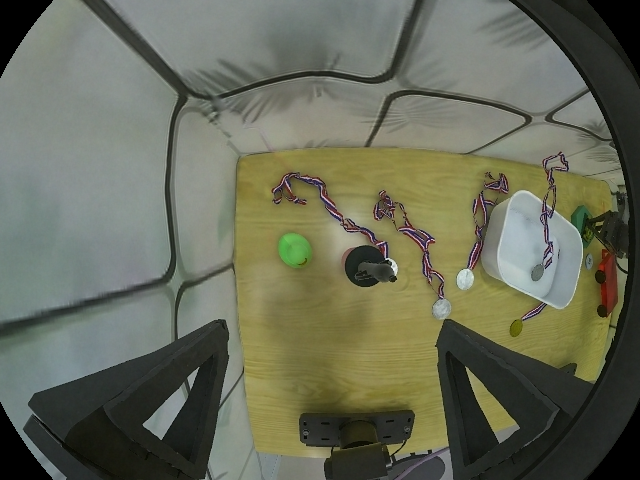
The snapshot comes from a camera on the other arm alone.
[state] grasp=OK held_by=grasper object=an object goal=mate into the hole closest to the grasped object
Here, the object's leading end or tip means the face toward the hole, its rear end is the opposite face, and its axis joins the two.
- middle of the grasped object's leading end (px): (587, 228)
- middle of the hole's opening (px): (585, 226)
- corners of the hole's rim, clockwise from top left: (584, 211), (590, 219), (586, 241), (580, 233)
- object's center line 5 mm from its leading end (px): (588, 229)
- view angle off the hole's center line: 59°

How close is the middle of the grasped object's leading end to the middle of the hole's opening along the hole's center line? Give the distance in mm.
Hard to tell at this size: roughly 0 to 19 mm. A closer look would settle it.
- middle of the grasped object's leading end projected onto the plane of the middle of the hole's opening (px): (585, 229)

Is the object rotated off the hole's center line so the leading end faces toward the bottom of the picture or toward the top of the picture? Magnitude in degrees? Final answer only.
9° up

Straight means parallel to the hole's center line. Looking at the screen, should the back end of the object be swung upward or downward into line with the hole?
upward

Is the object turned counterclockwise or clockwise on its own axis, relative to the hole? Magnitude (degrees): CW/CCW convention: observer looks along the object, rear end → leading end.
6° counterclockwise

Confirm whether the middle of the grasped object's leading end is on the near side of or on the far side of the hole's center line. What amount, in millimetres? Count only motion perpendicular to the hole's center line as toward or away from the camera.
Can't tell exactly from this view: somewhere between 20 mm to the near side and 3 mm to the far side. A closer look or another angle would help.

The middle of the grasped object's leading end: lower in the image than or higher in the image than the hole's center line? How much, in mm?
Unclear from this view: probably between 3 mm higher and 8 mm lower. A closer look or another angle would help.

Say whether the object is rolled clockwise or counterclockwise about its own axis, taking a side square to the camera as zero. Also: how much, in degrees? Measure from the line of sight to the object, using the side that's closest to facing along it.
22° clockwise
